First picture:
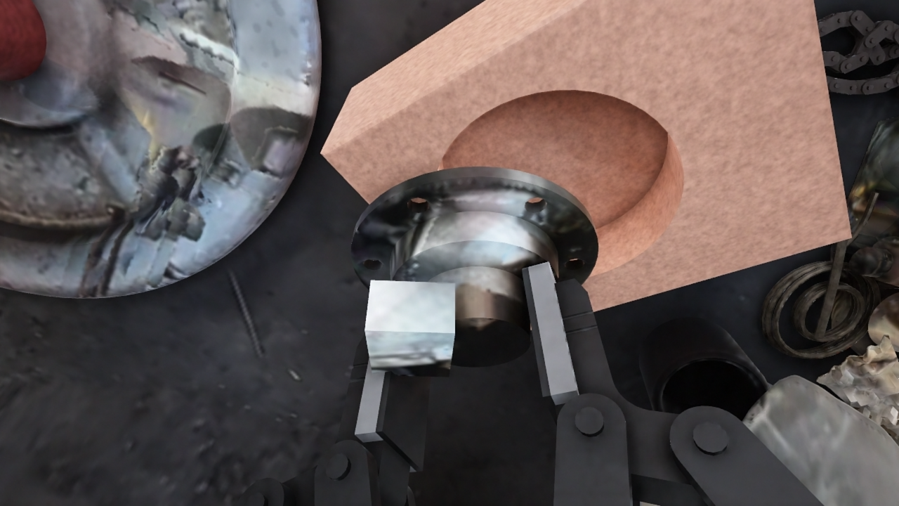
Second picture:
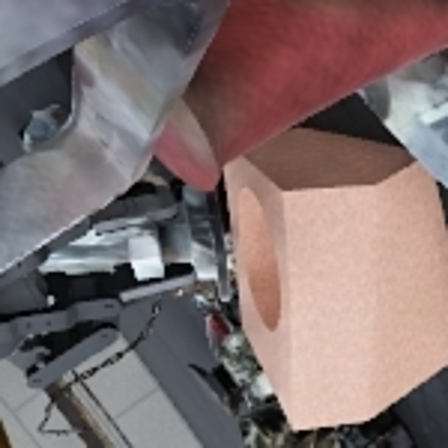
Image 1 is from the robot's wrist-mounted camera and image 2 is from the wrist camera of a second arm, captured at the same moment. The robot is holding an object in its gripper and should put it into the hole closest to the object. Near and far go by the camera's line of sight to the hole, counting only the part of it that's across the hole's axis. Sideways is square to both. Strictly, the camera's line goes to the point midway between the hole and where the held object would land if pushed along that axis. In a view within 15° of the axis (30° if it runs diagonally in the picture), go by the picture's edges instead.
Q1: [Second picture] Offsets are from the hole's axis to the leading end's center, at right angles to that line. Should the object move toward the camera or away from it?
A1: away
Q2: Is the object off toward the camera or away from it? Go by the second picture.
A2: toward
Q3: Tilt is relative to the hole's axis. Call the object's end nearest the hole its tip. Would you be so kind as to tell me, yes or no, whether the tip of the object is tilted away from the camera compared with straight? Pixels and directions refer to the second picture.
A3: No
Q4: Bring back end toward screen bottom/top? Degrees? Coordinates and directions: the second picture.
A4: Toward screen bottom, 3°
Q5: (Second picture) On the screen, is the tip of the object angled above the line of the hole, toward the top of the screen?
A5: No
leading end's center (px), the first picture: (473, 252)
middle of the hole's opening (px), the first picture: (553, 202)
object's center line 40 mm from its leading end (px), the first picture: (477, 383)
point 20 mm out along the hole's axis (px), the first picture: (557, 248)
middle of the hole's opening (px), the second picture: (258, 259)
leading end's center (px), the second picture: (220, 228)
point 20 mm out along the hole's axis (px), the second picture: (219, 264)
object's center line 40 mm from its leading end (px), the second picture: (135, 238)
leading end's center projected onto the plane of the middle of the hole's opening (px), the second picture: (259, 224)
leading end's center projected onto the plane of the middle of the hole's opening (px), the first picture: (477, 211)
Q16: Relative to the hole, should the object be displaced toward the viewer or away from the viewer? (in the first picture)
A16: Toward the viewer
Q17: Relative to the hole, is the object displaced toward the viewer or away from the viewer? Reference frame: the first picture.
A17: Away from the viewer
